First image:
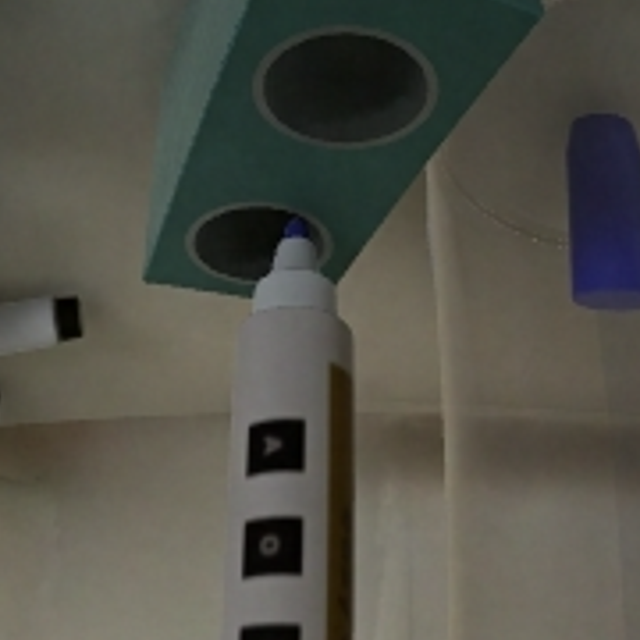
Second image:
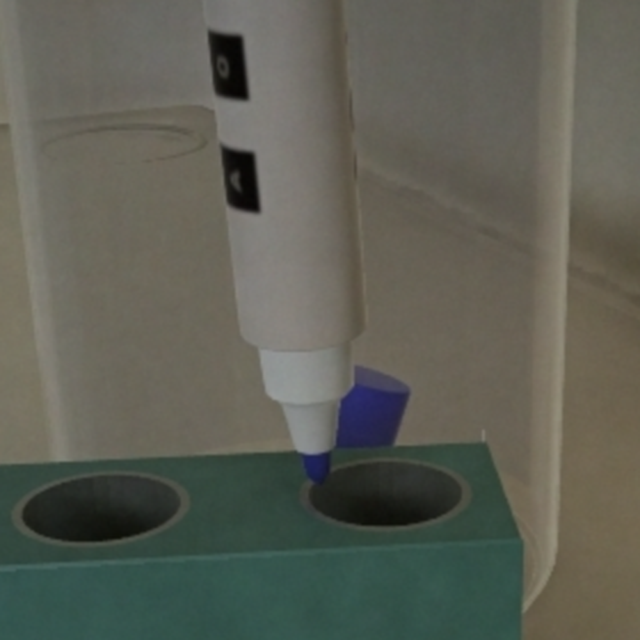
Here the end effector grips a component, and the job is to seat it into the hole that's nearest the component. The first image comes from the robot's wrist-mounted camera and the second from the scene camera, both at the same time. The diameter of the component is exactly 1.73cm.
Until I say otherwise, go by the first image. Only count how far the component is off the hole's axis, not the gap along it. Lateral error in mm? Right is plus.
6 mm
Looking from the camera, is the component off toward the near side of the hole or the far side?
Near side
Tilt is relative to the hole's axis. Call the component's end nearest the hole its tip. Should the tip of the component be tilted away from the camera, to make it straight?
No
